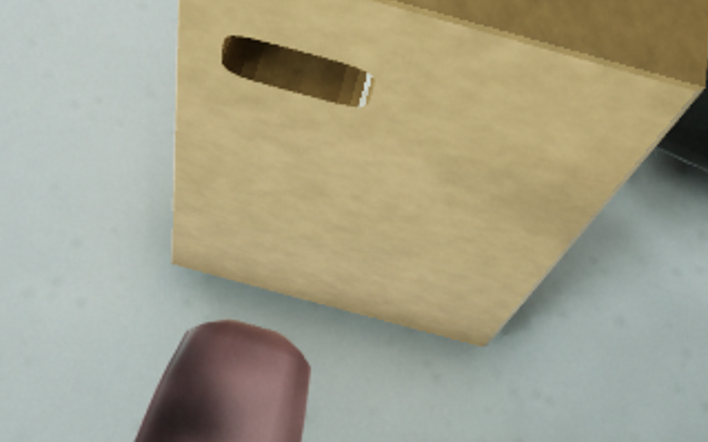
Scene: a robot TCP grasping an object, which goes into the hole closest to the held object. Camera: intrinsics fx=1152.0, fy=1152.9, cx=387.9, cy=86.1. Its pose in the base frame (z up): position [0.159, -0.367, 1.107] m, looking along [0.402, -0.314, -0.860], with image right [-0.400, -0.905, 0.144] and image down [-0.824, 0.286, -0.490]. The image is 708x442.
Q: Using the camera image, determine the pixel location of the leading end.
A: (252, 331)
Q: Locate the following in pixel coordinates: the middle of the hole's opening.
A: (297, 72)
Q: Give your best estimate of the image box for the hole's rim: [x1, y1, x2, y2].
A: [221, 35, 374, 106]
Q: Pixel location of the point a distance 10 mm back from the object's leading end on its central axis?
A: (229, 411)
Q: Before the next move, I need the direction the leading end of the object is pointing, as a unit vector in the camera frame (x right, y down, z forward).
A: [0.21, -0.83, 0.52]
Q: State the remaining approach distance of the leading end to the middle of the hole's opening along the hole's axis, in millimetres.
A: 34.2 mm
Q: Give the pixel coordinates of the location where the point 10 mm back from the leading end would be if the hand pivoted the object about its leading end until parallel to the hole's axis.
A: (229, 411)
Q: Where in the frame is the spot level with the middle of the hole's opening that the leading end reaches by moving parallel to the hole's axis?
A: (318, 97)
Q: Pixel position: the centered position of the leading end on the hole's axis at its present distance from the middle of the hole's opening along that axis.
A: (226, 311)
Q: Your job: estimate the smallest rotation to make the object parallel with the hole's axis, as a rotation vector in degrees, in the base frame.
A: [0, 0, 0]
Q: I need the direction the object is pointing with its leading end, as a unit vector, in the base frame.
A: [0.81, -0.59, -0.01]
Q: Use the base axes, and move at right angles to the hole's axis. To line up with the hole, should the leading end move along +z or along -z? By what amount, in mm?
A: +z, 5.2 mm
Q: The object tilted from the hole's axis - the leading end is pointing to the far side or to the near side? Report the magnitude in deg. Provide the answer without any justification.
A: 0°
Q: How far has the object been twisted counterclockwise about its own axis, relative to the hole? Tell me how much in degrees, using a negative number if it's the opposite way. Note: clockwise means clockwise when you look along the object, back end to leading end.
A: +1
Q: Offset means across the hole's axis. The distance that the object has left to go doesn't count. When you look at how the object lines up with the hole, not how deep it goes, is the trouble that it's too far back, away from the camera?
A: Yes
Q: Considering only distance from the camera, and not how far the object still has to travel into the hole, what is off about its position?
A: It is too far from the camera
